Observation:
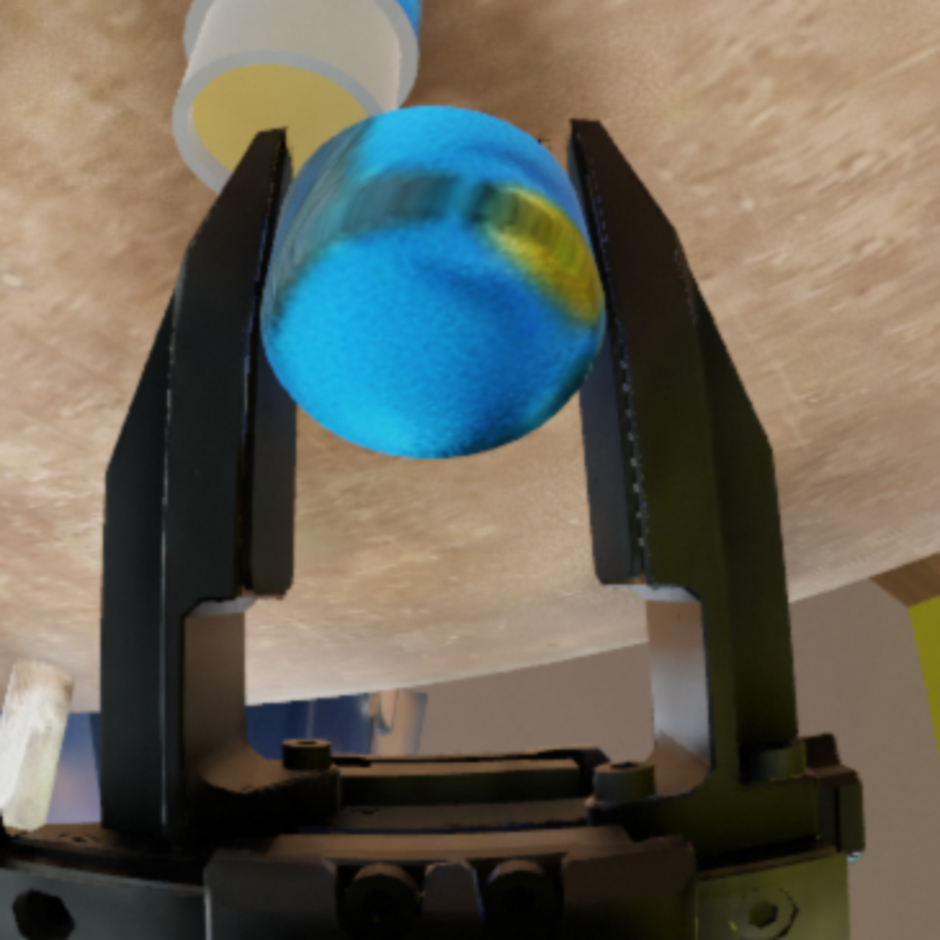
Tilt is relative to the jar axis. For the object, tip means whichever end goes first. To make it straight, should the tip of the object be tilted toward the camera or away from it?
The tip should be tilted 15° toward the camera.

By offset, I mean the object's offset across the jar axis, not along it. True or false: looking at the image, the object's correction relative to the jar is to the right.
False

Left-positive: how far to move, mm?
18.6 mm

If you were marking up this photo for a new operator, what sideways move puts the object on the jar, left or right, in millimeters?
Left, 18.6 mm
